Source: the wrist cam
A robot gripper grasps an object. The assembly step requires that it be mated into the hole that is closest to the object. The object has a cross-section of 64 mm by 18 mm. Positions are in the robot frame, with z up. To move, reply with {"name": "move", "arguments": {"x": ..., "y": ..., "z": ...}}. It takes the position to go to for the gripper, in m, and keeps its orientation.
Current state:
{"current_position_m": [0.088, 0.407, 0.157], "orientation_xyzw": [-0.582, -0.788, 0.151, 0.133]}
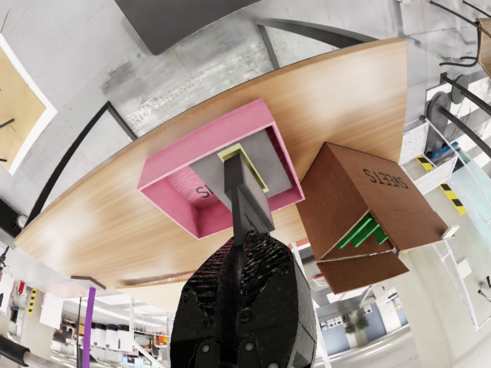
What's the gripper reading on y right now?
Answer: 0.407
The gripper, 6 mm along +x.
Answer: {"name": "move", "arguments": {"x": 0.094, "y": 0.407, "z": 0.157}}
